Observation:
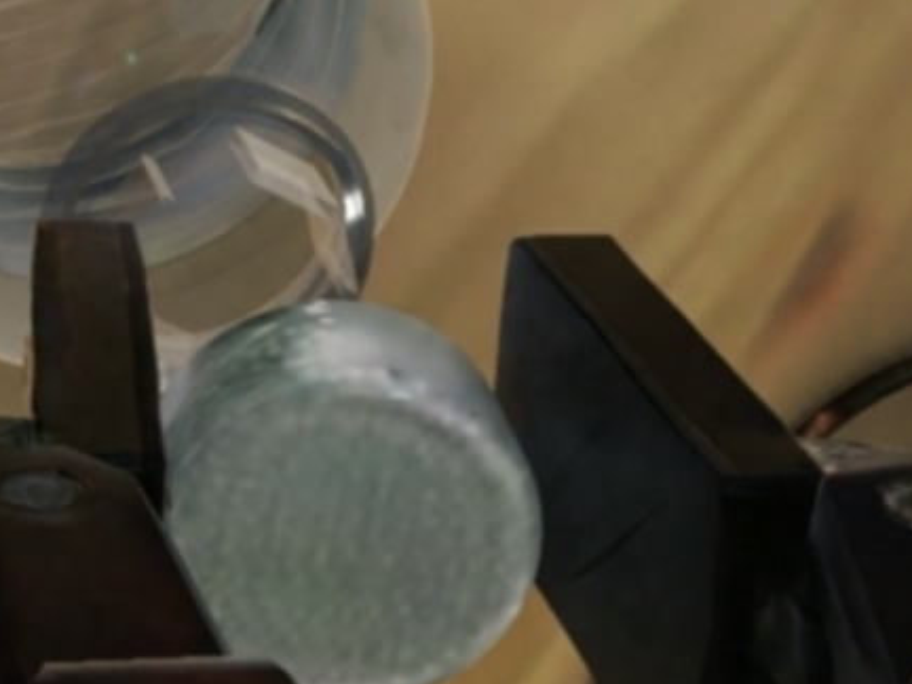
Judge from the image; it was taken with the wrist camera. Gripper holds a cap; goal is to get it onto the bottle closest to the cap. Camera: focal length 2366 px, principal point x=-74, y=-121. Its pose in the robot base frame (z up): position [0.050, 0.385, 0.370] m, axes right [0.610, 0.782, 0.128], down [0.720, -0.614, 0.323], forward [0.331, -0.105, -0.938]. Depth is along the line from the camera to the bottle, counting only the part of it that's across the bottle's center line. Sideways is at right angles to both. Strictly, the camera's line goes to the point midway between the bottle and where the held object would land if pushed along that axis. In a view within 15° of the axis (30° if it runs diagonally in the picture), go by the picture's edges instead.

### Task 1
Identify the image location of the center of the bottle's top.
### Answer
x=234, y=285
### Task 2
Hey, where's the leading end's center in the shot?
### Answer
x=323, y=464
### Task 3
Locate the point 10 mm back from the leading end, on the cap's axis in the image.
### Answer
x=351, y=552
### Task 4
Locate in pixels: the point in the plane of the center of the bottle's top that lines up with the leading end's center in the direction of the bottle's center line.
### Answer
x=217, y=258
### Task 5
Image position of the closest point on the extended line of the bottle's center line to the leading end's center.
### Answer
x=343, y=495
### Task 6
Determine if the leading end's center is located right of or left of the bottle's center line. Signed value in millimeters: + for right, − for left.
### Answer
-0.3
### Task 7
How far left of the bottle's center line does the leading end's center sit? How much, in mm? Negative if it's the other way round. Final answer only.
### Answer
0.3
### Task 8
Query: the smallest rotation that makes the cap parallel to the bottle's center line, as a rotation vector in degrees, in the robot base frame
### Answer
[-5, 3, 0]
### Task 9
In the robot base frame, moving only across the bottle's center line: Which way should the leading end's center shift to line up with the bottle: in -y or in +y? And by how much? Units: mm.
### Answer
0.4 mm -y
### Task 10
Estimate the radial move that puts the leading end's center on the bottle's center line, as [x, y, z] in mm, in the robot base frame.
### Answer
[3.0, -0.4, 0.0]
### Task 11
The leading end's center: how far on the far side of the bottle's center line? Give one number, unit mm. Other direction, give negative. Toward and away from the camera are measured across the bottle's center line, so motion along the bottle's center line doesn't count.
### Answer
-3.1
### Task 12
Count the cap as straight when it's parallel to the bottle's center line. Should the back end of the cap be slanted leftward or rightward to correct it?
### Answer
It should be slanted rightward.
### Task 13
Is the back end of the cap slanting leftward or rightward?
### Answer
It slants leftward.
